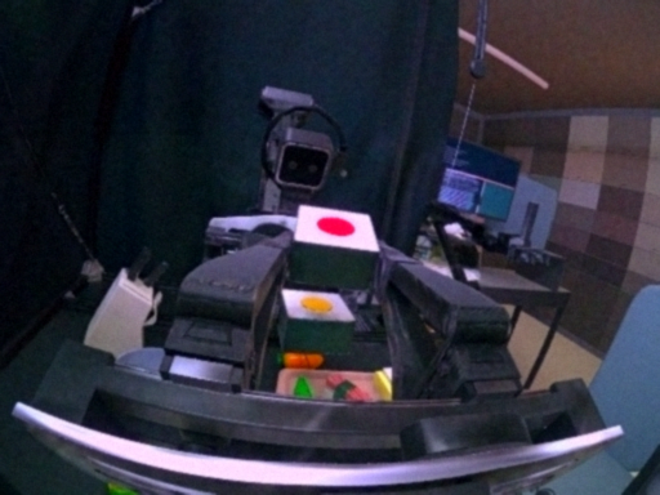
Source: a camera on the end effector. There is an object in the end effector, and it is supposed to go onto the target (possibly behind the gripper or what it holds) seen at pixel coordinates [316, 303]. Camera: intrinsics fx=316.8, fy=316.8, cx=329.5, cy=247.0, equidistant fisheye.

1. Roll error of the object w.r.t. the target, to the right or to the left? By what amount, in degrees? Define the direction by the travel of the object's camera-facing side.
10° left
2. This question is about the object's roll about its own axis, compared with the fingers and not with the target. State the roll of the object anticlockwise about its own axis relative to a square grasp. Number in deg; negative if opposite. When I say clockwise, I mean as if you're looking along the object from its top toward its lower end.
0
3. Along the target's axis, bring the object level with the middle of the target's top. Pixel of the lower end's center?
(318,312)
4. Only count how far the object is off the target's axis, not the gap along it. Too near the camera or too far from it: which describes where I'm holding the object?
Too near the camera.
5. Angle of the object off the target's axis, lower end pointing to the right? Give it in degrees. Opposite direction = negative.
0
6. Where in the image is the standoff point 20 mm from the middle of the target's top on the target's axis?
(323,270)
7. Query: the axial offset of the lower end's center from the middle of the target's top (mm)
27.4
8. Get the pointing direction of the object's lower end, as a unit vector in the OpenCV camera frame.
[-0.16, 0.85, 0.50]
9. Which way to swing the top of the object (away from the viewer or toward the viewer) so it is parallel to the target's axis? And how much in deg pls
18° away
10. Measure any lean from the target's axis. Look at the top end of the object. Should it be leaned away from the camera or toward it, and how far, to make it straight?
Away from the camera, 18 degrees
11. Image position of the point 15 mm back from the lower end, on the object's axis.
(333,238)
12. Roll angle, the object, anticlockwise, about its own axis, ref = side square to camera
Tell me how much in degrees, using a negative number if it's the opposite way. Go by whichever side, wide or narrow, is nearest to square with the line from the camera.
7
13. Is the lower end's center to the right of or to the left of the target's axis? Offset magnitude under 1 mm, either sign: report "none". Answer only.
right
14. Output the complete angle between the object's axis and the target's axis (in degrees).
18
